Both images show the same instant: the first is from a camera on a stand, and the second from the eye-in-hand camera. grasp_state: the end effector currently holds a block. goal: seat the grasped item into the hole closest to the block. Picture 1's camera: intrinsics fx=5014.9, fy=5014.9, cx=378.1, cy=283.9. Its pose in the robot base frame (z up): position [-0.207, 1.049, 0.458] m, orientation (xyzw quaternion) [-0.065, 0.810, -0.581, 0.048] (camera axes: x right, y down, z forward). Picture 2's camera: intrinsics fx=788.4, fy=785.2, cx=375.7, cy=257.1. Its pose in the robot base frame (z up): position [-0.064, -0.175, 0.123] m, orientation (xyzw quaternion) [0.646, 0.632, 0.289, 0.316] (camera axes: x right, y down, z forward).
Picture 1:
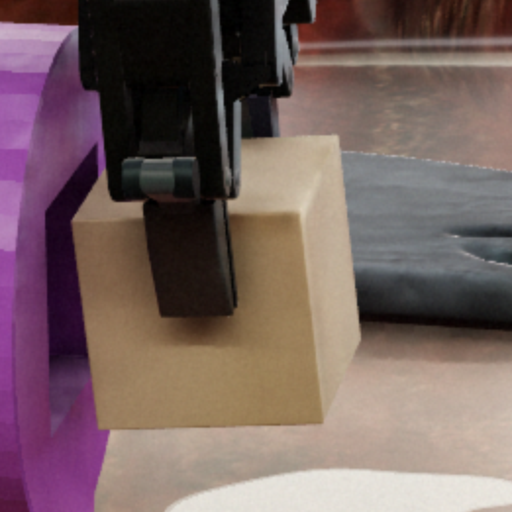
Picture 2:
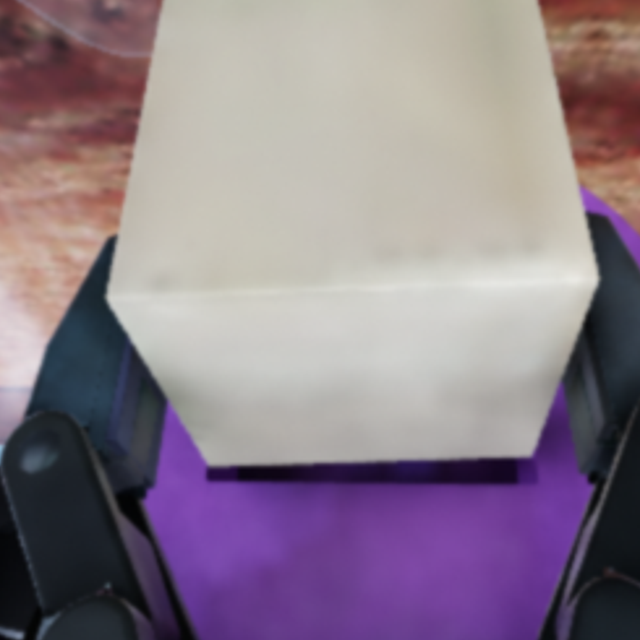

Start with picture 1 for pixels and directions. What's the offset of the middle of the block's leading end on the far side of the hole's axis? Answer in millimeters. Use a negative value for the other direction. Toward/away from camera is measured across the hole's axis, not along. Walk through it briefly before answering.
Picture 1: leading end at (108, 285), hole at (74, 287)
Picture 2: leading end at (366, 322), hole at (374, 344)
Let g be the gap along the axis, d the offset away from picture 1's camera, and s the offset downward in picture 1
s ≈ -1.0 mm
In picture 1 it looks 8.9 mm out along the axis: 0.98 g + 0.21 d = 8.9
In picture 2 it looks -1.3 mm across the axis (right is positive): -0.91 d + 0.41 s = -1.3
Solving: g = 8.9 mm, d = 1.0 mm
=> 1.0
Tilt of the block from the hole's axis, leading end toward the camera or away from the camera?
Away
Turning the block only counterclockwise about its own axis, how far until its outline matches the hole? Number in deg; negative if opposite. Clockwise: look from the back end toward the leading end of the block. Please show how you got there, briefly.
Across its leading end, its midline runs from (95, 180) to (121, 388)
Matched to the hole, that would run from (96, 179) to (120, 390)
So it's rolled about 3° counterclockwise
=> -3
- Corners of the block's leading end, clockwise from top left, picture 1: (119, 142), (144, 346), (97, 431), (69, 220)
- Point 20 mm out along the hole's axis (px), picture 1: (148, 291)
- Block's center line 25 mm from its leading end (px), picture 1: (200, 282)
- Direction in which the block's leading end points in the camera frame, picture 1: [-0.98, 0.03, 0.19]
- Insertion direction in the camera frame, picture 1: [-0.99, -0.05, 0.15]
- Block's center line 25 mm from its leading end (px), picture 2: (361, 253)
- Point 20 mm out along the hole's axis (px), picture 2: (370, 287)
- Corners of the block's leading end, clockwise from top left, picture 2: (231, 213), (497, 203), (532, 457), (206, 468)
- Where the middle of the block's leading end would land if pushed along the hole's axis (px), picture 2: (368, 346)
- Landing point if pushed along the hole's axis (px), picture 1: (75, 283)
